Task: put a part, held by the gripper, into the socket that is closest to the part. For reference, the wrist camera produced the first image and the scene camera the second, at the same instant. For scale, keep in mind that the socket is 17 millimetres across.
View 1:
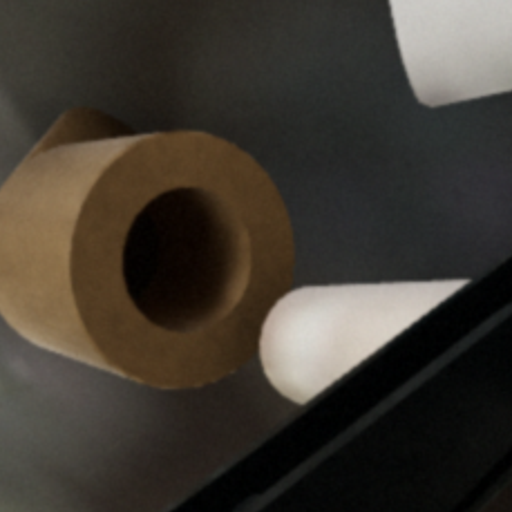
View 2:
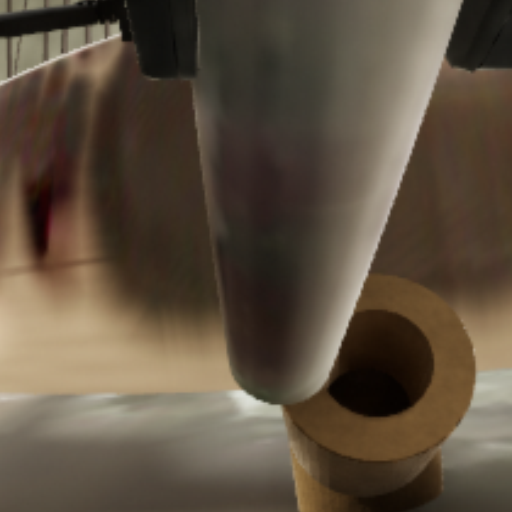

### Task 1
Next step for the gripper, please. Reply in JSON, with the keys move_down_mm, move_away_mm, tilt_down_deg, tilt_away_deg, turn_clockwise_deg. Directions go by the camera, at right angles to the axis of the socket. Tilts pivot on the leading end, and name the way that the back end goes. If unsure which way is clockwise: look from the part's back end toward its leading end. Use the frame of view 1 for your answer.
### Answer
{"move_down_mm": -7.3, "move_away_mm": -11.7, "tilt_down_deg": 3, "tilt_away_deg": 7, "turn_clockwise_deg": 0}
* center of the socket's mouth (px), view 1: (189, 259)
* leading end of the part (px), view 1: (309, 344)
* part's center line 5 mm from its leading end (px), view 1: (331, 347)
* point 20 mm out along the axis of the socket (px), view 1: (284, 270)
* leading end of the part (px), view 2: (279, 360)
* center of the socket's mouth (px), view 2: (376, 361)
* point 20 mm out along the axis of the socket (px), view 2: (390, 296)
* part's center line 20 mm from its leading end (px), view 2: (289, 272)
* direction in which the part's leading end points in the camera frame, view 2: [-0.07, 0.53, 0.84]
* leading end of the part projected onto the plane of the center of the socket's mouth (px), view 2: (284, 385)
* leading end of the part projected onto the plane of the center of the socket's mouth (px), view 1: (262, 334)

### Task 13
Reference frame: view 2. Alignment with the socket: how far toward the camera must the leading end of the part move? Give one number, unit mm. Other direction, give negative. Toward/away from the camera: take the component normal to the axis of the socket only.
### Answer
-4.1

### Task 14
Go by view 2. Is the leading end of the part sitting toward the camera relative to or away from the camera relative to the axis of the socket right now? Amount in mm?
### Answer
toward, 4.1 mm

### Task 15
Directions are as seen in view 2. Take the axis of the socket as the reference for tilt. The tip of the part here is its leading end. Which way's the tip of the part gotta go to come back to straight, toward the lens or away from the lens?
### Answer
Away
